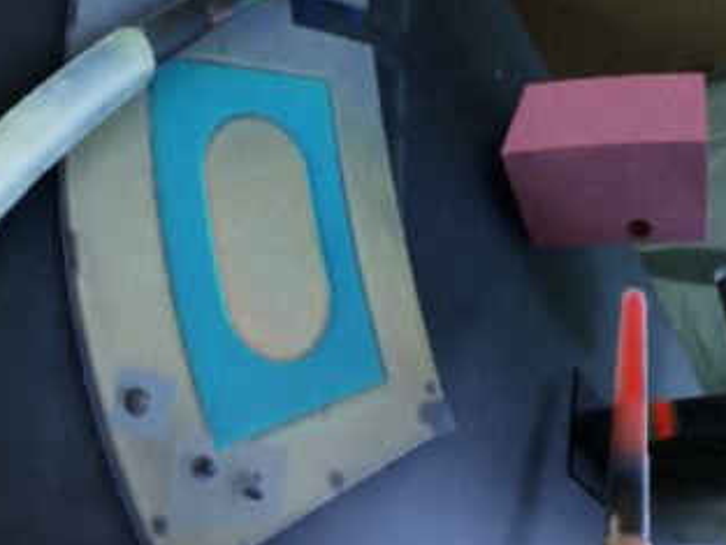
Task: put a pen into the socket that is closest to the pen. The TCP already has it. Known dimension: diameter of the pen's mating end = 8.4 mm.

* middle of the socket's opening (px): (639, 228)
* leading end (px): (633, 294)
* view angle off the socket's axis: 45.6°
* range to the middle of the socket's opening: 20.7 cm
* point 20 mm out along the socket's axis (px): (636, 269)
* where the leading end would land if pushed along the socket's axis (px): (638, 225)
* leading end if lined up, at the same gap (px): (634, 297)
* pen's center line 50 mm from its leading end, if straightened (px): (623, 433)

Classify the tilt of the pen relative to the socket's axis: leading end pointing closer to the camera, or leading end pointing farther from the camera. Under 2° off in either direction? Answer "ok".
farther

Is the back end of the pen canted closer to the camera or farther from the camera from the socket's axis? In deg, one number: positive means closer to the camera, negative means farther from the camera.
14.4

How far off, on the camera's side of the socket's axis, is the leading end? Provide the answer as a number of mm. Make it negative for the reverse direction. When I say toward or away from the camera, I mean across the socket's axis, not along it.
1.8

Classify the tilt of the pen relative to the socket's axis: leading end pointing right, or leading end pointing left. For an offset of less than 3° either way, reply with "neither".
neither
